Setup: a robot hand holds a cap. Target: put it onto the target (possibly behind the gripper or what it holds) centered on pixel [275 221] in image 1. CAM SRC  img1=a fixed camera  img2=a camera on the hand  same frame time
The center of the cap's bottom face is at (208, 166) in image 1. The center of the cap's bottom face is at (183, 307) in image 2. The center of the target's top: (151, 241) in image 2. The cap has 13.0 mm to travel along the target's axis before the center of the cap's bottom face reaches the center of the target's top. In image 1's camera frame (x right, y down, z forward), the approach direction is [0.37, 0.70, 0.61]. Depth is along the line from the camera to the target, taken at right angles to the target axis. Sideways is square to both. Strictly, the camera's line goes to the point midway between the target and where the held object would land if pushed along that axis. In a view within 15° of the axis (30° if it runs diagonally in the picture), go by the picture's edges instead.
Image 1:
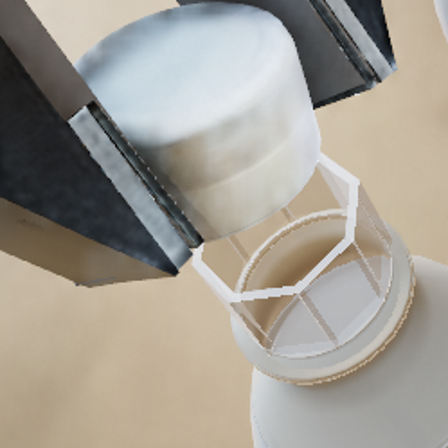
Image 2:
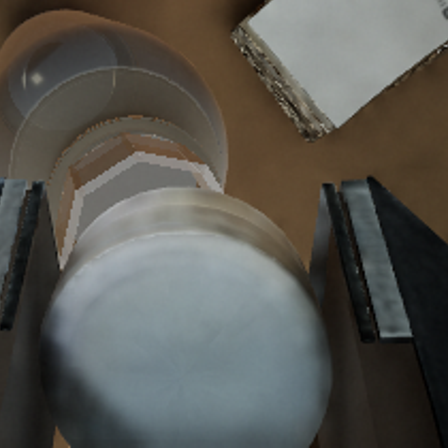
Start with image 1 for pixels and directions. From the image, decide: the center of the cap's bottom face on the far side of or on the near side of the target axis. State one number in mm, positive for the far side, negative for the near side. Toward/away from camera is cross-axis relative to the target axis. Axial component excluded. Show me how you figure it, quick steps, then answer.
Image 1: leading end at (208, 166), target at (275, 221)
Image 2: leading end at (183, 307), target at (151, 241)
Let g be the gap along the axis, d the offset away from image 1's camera, and s the offset to the right in image 1
s ≈ -3.3 mm
In image 1 it looks 11.5 mm out along the axis: 0.7 g + 0.71 d + 0.01 s = 11.5
In image 2 it looks -0.6 mm across the axis (right is positive): -0.78 d - 0.62 s = -0.6
Solving: g = 13.0 mm, d = 3.4 mm
Answer: 3.4

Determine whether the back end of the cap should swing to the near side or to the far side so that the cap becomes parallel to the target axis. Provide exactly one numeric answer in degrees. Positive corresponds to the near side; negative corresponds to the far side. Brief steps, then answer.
Leading end at (208, 166)
10 mm back along its center line: (188, 108)
If it were straight, that would be at (175, 119)
The difference has a component of 3.6 px to the far side
At about 4.59 px/mm, that's 3.6 / 4.59 = 0.8 mm
Its back end leans asin(0.8 / 10) = 5° that way, so its leading end points to the near side
Answer: 5

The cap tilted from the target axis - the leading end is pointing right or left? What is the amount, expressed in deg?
left, 13°

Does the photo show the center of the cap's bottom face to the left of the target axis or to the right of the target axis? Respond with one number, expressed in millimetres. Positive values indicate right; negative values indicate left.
-3.3
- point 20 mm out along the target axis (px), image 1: (215, 133)
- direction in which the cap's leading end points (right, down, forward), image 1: [0.21, 0.84, 0.50]
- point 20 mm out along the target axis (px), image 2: (183, 297)
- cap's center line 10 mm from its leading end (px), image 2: (182, 342)
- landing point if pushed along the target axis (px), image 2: (163, 270)
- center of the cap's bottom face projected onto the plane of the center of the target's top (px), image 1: (246, 221)
